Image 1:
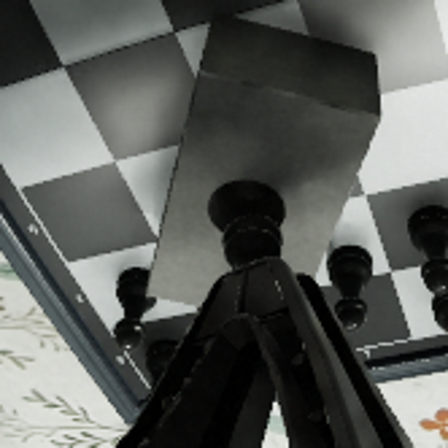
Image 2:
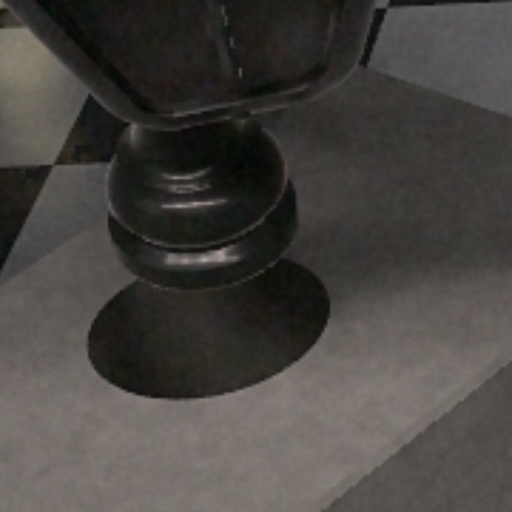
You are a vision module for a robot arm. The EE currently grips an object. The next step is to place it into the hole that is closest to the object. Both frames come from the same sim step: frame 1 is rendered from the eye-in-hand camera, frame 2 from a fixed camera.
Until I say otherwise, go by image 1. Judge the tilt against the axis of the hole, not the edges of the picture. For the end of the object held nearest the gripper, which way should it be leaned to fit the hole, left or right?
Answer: left
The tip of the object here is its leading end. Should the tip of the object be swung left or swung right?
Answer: It should be swung right.
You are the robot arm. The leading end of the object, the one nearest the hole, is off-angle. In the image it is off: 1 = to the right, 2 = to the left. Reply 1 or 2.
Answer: 2
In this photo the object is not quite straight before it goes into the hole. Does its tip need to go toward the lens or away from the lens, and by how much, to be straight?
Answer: Away from the lens, 3°
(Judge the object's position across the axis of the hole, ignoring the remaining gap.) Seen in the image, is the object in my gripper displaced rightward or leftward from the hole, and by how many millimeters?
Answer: Rightward, 2 mm
